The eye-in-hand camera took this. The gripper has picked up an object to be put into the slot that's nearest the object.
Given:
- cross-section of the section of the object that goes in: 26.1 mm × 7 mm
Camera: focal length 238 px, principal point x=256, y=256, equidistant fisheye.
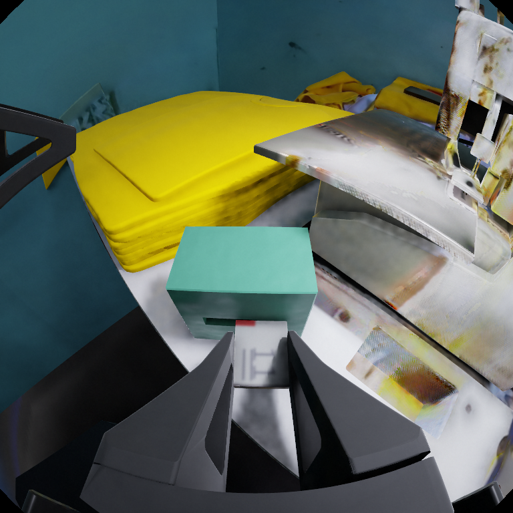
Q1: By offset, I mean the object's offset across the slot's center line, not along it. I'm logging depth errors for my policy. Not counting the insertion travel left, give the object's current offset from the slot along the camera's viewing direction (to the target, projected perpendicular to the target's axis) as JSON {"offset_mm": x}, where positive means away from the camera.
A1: {"offset_mm": -2.8}

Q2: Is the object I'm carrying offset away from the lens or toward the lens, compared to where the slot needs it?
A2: It's offset toward the lens.

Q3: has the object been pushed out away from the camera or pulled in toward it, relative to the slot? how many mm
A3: pulled in toward the camera, 2.8 mm

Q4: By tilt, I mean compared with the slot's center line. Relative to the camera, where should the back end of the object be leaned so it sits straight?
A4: Toward the camera

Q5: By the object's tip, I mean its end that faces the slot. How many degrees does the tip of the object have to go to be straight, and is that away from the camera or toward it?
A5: 3°, away from the camera

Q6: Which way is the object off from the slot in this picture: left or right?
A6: right

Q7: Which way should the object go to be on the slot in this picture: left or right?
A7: left

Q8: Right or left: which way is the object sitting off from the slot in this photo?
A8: right
